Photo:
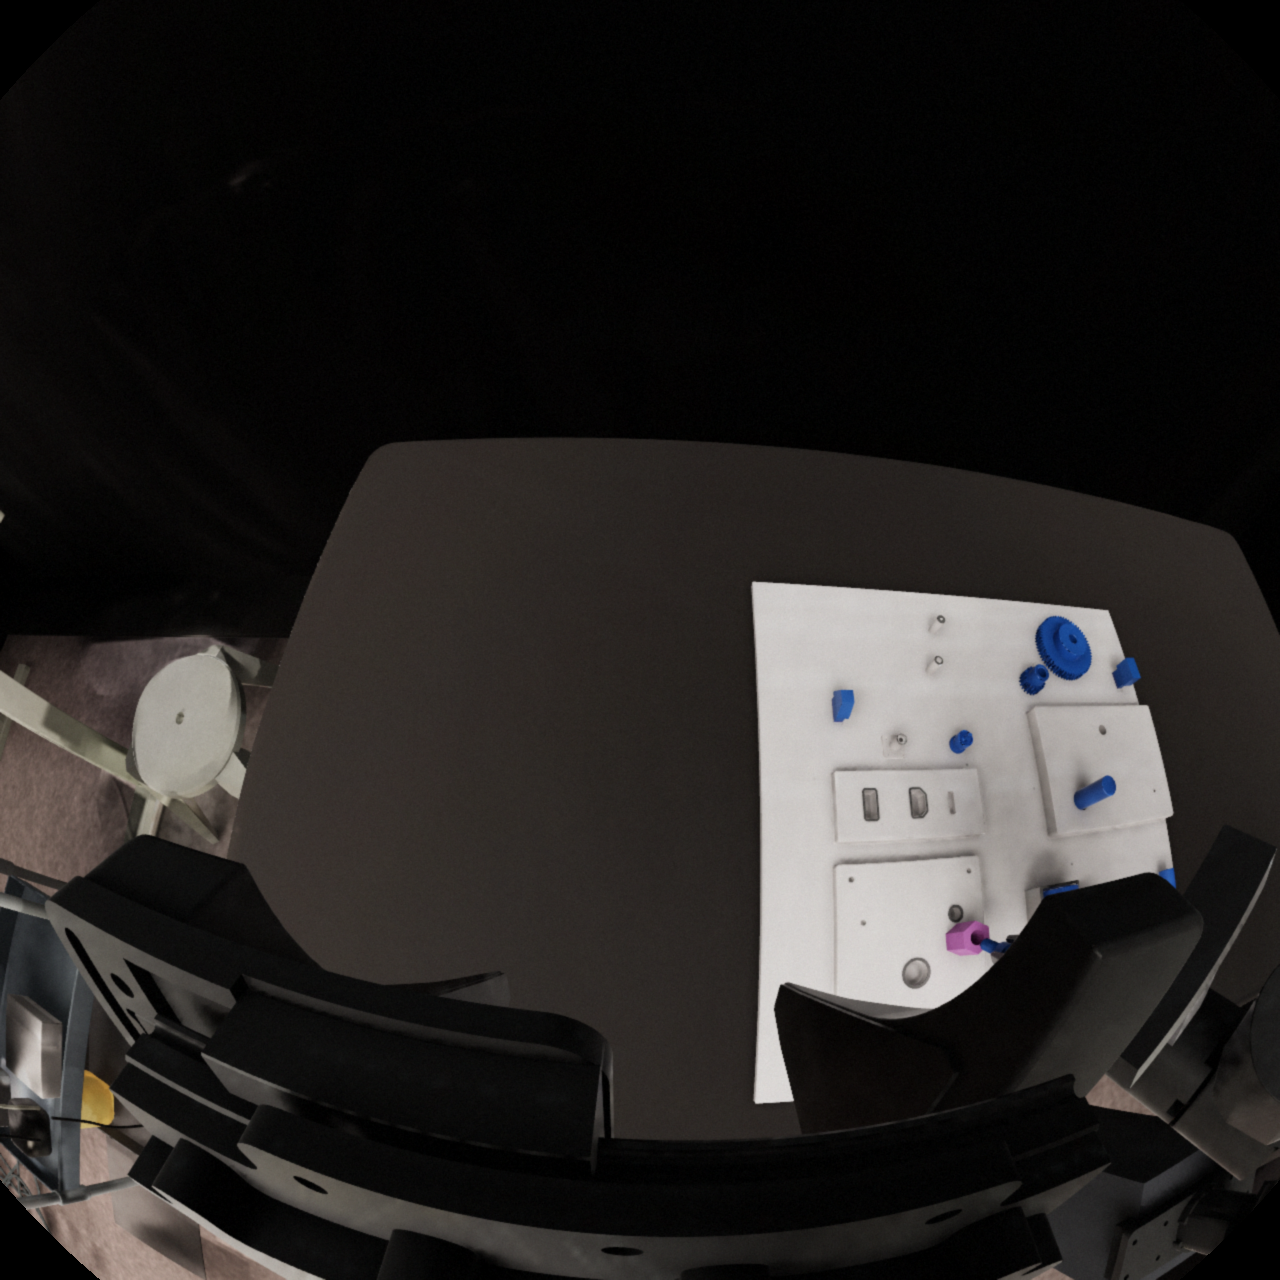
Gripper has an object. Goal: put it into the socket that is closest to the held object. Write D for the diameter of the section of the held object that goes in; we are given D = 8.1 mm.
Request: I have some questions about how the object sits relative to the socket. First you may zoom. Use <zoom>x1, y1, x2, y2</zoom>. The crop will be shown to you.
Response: <zoom>940, 880, 1040, 980</zoom>
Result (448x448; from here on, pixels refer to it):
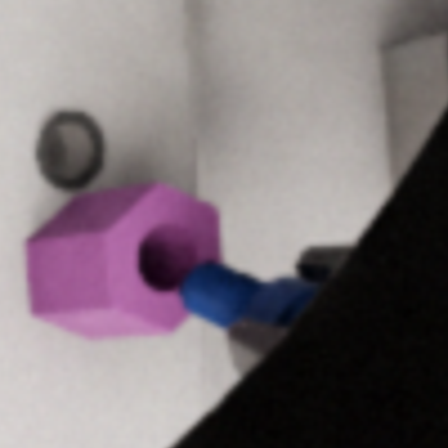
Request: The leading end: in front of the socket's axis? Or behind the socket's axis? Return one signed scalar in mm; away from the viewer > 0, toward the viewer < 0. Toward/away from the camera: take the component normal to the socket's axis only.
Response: 4.4
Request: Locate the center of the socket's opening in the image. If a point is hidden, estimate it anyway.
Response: (166, 257)
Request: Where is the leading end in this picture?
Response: (202, 287)
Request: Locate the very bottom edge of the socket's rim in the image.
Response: (167, 292)
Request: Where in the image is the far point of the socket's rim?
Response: (196, 254)
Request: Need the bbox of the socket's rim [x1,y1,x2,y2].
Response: [137, 222, 196, 292]
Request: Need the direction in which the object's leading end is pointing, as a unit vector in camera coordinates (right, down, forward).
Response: [0.02, 0.24, 0.97]
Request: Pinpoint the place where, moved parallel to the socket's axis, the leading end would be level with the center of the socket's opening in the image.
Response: (192, 288)
